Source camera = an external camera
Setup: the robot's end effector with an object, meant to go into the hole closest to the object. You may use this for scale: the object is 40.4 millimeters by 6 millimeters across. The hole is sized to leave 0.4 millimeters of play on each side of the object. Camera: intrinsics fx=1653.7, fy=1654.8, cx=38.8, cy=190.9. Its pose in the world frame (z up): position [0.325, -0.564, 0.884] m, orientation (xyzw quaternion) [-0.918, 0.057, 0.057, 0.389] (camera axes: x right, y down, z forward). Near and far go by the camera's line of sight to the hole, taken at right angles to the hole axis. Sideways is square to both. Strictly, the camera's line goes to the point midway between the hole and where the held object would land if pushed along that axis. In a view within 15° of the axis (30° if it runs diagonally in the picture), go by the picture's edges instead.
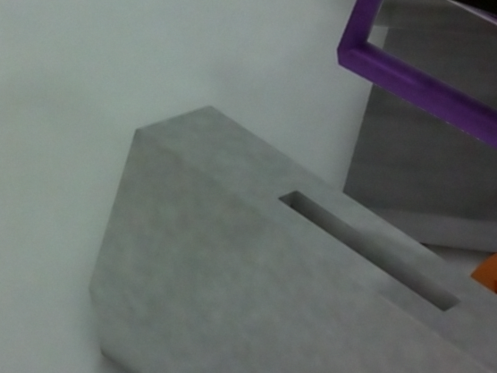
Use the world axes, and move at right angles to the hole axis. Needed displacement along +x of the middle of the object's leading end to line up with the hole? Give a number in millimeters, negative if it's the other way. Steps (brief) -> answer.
Move right ≈ -1.8 mm, along [0.85, -0.45, -0.26]
Move to the far side ≈ 6.1 mm, along [0.36, 0.87, -0.32]
x: -1.8 × 0.85 + 6.1 × 0.36 = 0.7 mm
Final answer: 0.7
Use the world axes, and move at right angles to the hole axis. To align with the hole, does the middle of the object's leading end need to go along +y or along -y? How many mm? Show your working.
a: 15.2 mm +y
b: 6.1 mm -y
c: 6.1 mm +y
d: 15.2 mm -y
Move right ≈ -1.8 mm, along [0.85, -0.45, -0.26]
Move to the far side ≈ 6.1 mm, along [0.36, 0.87, -0.32]
y: -1.8 × -0.45 + 6.1 × 0.87 = 6.1 mm
Final answer: c
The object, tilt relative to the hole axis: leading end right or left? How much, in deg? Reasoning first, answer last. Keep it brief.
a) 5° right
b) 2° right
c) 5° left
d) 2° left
Leading end at [433, 110]
20 mm back along its center line: [476, 14]
If it were straight, that would be at [473, 12]
The difference has a component of 3.7 px right
At about 5.89 px/mm, that's 3.7 / 5.89 = 0.6 mm
Its back end leans asin(0.6 / 20) = 2° that way, so its leading end points left
Final answer: d
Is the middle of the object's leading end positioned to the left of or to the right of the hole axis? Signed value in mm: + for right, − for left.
1.8
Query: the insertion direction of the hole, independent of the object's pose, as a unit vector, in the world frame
[-0.37, -0.18, -0.91]
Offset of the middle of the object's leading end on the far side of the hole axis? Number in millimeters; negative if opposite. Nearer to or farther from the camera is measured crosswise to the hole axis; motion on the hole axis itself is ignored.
-6.1
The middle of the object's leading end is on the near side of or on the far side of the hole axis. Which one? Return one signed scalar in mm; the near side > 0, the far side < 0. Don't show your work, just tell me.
6.1
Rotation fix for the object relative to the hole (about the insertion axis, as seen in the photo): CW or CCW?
CW
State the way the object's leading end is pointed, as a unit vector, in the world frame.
[-0.40, -0.16, -0.90]
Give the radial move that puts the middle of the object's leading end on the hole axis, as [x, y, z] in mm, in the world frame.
[0.7, 6.2, -1.5]
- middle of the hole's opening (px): [367, 248]
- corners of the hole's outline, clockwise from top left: [276, 198], [296, 190], [462, 301], [443, 312]
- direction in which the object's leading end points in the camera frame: [-0.25, 0.81, 0.53]
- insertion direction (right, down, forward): [-0.22, 0.82, 0.52]
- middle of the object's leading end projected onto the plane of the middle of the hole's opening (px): [370, 266]
